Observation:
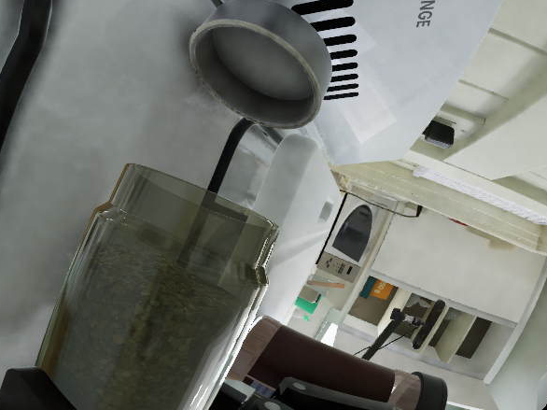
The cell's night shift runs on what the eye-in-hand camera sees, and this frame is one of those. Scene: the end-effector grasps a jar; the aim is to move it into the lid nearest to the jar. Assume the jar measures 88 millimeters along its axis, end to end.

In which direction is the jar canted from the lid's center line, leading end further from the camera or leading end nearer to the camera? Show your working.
If it were straight, the jar would be seen about 80° from end-on
It's seen about 84° from end-on
Its rear end leans 84 - 80 = 4° further from the camera, so its leading end points nearer to the camera
Answer: nearer
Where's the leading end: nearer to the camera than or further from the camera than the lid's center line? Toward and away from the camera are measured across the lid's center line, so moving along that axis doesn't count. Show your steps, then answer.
Leading end at (202, 199), lid at (250, 81)
Gap along the axis ≈ 38.9 mm
Pushed straight in, it lands at (271, 84)
Its miss has a component of 9.0 px nearer to the camera
Scale that way ≈ 1.89 px/mm
Offset = 9.0 / 1.89 = 4.8 mm
Answer: nearer
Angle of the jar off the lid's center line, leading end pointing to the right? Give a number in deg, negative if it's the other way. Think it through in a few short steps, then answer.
Leading end at (202, 199)
50 mm back along its center line: (126, 372)
If it were straight, that would be at (96, 362)
The difference has a component of 31.6 px to the right
At about 4.04 px/mm, that's 31.6 / 4.04 = 7.8 mm
Its rear end leans asin(7.8 / 50) = 9° that way, so its leading end points to the left
Answer: -9
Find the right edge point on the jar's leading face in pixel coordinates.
(276, 229)
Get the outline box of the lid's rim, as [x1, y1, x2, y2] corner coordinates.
[193, 27, 313, 124]
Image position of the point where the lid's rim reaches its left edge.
(193, 47)
